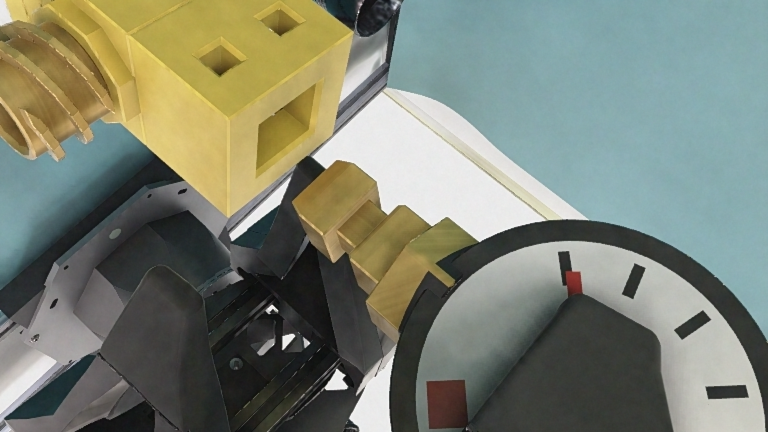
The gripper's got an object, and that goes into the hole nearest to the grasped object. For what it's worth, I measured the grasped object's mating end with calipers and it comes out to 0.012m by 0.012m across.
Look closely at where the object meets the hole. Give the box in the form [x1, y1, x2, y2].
[140, 30, 500, 390]
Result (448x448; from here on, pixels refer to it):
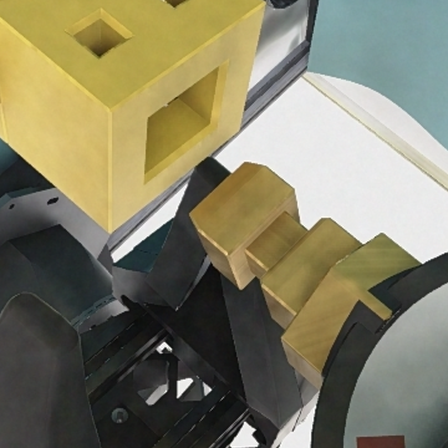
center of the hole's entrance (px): (185, 123)
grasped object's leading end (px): (222, 203)
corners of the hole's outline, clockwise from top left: (150, 118), (225, 63), (215, 127), (146, 180)
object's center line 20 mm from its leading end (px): (335, 299)
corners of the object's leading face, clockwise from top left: (184, 213), (246, 155), (257, 194), (200, 249)
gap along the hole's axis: 9 mm
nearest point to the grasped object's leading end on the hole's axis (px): (238, 166)
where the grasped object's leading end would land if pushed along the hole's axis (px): (172, 161)
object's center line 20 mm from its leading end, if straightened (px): (339, 301)

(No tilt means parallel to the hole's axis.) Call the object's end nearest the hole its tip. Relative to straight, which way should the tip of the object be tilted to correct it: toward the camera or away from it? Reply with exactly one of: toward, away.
toward

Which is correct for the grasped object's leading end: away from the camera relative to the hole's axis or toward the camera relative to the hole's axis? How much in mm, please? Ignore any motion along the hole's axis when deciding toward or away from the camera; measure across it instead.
5 mm away

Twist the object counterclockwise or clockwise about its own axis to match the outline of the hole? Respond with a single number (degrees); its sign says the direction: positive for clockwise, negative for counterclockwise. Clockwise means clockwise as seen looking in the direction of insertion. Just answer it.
15.1

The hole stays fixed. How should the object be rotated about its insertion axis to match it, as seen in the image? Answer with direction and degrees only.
clockwise 15.1 degrees
